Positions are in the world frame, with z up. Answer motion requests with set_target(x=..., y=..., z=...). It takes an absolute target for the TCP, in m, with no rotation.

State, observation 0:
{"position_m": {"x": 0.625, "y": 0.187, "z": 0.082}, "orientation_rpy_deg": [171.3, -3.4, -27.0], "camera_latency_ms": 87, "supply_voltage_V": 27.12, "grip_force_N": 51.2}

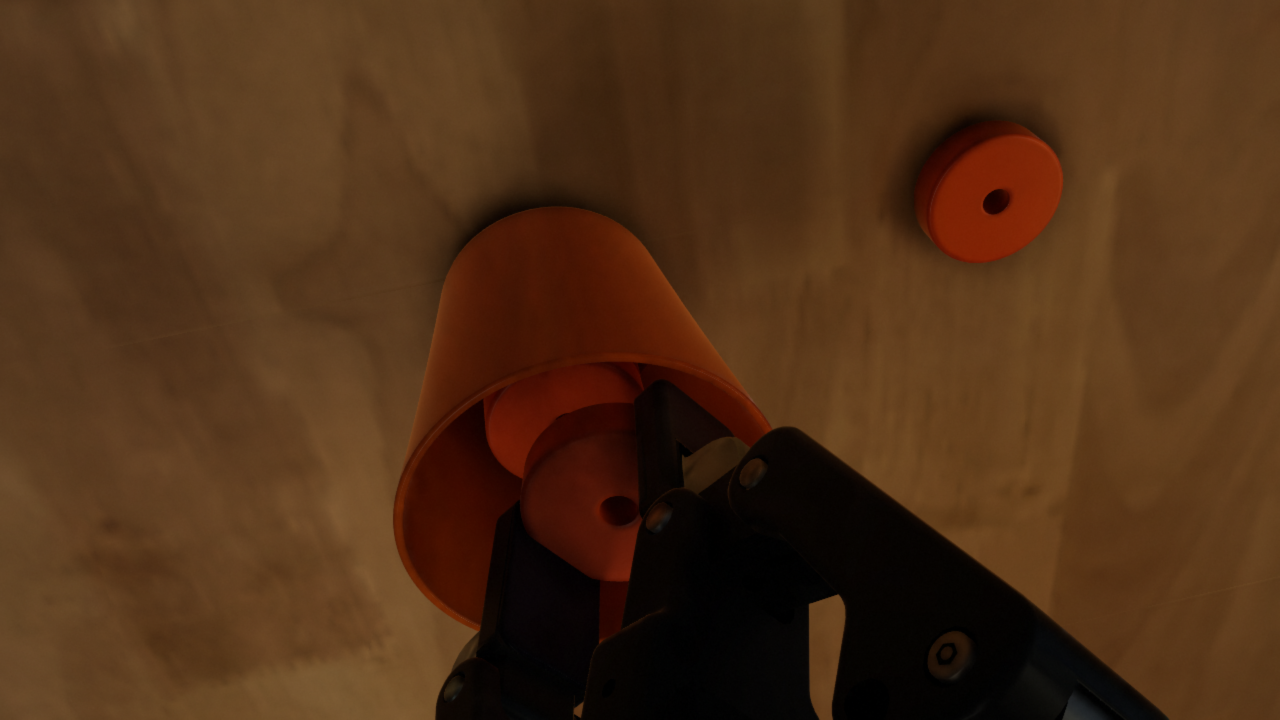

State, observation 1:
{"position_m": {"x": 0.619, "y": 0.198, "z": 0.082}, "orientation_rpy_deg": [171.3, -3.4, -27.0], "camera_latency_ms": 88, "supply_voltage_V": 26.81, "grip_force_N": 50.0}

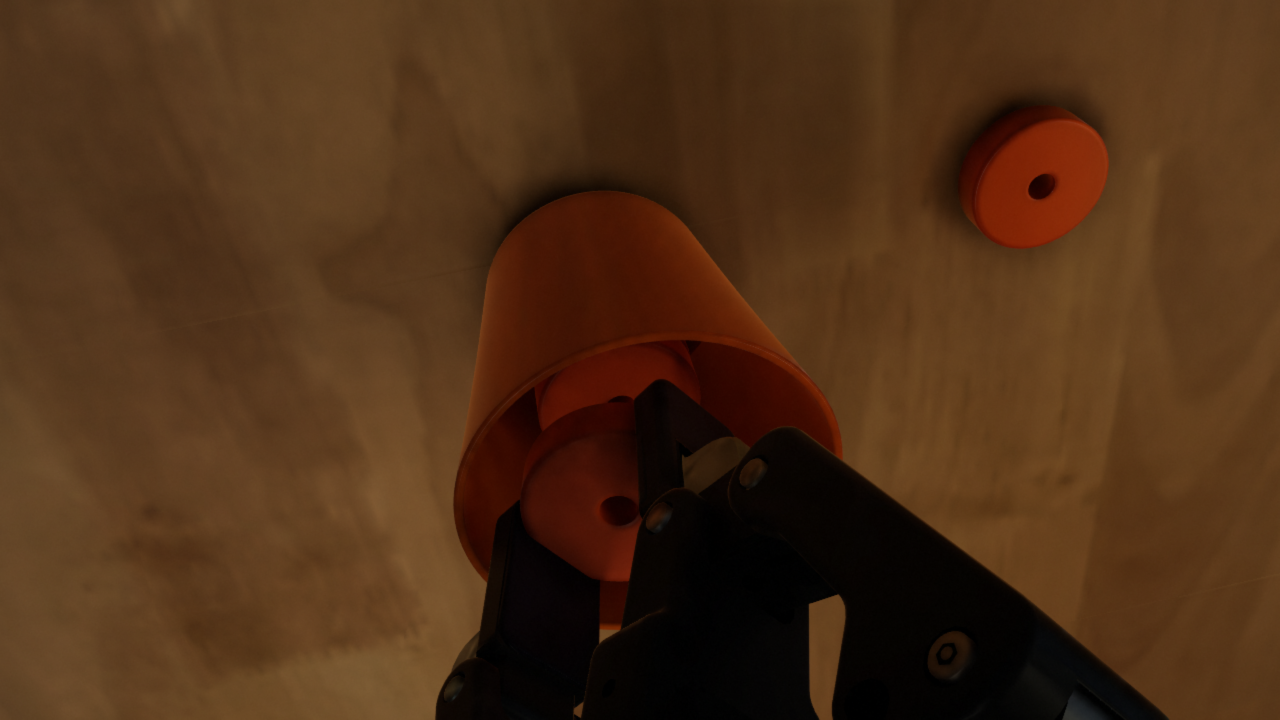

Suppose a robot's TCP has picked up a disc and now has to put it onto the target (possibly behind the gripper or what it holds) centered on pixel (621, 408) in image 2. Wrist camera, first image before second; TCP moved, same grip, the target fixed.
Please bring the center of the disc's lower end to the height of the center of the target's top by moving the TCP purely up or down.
set_target(x=0.619, y=0.198, z=0.052)
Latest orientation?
[171.3, -3.4, -27.0]
